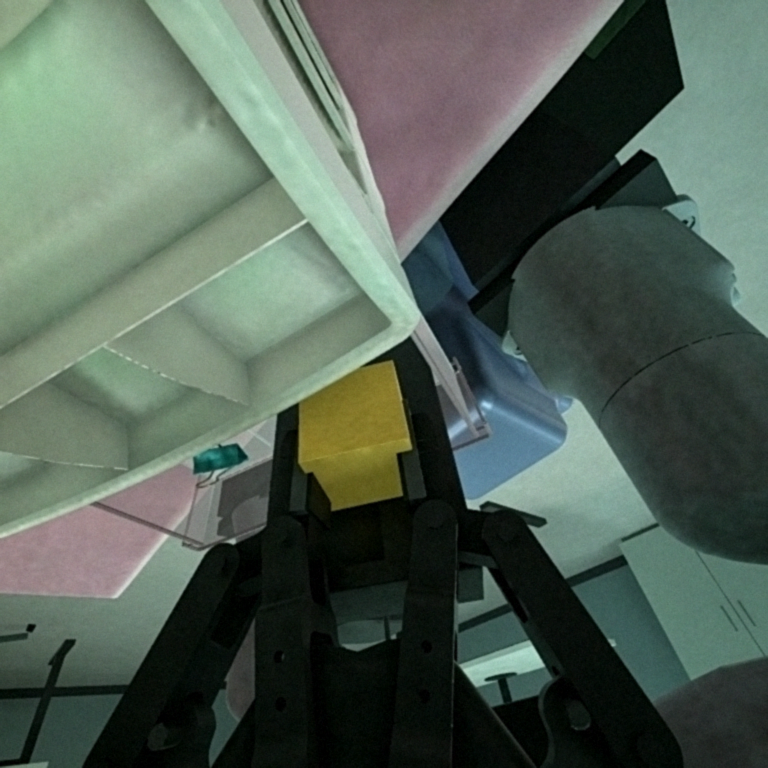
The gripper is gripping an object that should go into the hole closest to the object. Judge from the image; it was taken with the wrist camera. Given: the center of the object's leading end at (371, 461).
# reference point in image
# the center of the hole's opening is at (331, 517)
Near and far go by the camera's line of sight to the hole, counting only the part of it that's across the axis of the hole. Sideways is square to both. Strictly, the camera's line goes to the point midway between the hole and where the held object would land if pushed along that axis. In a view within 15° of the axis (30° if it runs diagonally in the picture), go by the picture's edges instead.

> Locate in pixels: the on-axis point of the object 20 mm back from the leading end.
(359, 432)
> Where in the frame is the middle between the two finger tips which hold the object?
(360, 432)
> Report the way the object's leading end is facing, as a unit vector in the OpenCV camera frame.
[0.19, 0.65, 0.73]
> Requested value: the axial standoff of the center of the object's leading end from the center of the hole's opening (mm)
2.5
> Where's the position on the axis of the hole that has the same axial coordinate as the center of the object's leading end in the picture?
(329, 514)
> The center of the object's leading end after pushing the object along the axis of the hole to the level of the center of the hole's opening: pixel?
(372, 464)
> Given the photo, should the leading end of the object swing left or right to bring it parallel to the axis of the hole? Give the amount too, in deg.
0.1° right
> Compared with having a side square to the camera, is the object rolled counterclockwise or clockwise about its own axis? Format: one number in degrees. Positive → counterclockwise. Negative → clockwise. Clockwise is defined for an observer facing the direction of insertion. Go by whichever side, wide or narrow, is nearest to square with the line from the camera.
-12.6
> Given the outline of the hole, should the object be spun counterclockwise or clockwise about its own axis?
Clockwise
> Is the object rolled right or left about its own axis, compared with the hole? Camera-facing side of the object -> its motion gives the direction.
Right
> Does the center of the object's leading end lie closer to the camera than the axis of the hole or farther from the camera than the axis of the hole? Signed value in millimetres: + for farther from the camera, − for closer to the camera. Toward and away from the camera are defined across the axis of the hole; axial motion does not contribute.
11.3
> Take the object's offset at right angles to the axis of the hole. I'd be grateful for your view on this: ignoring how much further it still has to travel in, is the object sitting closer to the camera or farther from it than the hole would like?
farther
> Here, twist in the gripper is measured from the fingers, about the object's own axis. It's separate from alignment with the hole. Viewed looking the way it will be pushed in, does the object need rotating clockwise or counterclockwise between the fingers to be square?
clockwise
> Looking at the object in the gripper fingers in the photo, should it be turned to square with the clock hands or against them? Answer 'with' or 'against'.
with
